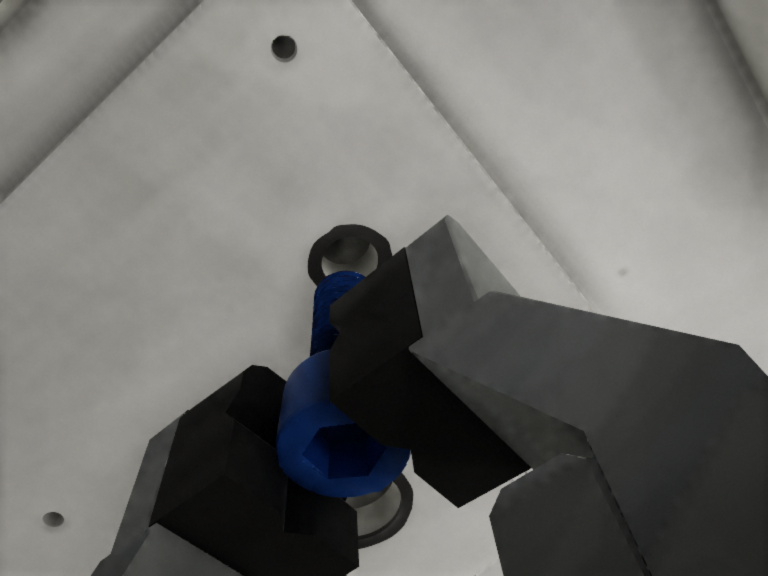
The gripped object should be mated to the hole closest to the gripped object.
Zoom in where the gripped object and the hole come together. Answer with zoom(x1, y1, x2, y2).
zoom(150, 180, 440, 470)
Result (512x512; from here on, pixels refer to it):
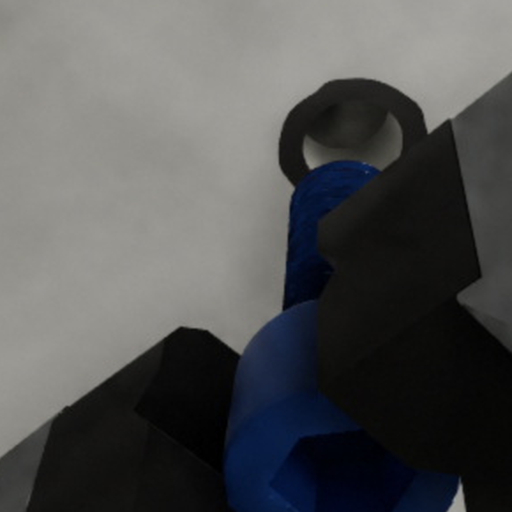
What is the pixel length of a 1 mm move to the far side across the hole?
10.6
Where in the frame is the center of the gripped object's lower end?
(345, 204)
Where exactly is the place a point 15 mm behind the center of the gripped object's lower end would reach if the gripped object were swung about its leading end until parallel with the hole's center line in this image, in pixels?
(368, 308)
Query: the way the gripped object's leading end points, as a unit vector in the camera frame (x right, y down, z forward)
[-0.04, -0.50, 0.86]
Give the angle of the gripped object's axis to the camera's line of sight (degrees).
31
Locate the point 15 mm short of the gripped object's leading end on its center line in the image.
(341, 325)
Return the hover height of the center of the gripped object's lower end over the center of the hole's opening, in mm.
13.5
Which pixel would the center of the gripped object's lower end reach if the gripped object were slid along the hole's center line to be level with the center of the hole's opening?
(329, 135)
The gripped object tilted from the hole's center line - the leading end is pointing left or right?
right
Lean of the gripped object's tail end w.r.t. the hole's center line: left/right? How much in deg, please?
7° left
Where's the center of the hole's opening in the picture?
(354, 147)
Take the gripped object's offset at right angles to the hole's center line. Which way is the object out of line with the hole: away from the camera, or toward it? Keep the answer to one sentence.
It is out of line toward the camera.
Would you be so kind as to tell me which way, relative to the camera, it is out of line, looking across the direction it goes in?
Toward the camera
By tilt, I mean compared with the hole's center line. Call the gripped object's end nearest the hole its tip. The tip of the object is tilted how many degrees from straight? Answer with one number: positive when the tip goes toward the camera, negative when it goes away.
+3°
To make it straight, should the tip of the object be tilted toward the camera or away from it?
The tip should be tilted 3° away from the camera.
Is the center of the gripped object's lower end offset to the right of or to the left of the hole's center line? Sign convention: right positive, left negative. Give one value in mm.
-1.8
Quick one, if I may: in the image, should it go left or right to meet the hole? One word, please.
right
